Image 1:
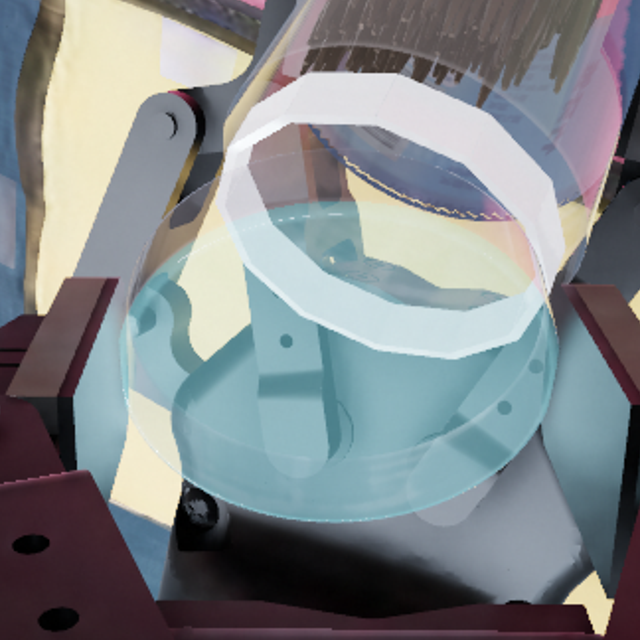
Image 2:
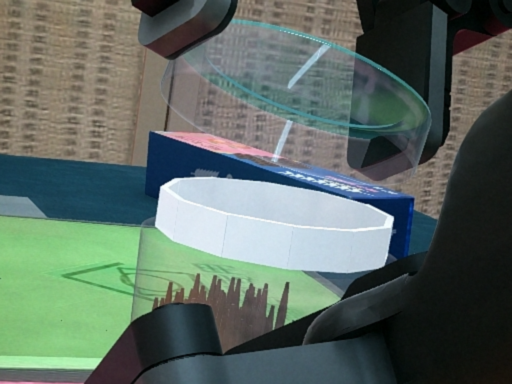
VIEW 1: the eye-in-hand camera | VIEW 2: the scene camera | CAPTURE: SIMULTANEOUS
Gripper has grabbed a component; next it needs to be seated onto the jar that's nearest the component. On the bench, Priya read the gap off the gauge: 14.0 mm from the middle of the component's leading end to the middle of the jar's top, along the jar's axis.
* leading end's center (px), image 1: (335, 320)
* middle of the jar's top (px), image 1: (375, 246)
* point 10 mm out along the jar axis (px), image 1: (350, 300)
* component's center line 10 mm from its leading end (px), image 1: (337, 373)
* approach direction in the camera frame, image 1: [0.37, -0.73, 0.57]
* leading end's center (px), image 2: (285, 133)
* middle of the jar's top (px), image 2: (278, 201)
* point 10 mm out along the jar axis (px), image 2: (285, 153)
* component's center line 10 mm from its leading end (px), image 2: (301, 88)
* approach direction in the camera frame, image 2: [-0.15, 0.98, 0.16]
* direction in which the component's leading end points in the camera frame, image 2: [-0.32, 0.92, -0.22]
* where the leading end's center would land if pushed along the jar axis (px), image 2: (275, 200)
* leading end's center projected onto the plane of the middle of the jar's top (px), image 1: (372, 244)
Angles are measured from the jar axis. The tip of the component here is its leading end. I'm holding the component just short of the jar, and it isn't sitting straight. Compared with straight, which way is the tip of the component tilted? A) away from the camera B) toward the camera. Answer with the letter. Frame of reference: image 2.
B
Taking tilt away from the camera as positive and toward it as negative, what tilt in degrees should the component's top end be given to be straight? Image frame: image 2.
-22°
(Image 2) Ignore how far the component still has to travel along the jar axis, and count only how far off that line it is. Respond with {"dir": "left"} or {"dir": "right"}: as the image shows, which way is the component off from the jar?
{"dir": "left"}
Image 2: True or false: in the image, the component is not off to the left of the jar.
False
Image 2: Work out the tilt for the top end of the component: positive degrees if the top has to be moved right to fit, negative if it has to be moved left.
-10°
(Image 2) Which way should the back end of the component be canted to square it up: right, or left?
It should be canted left.
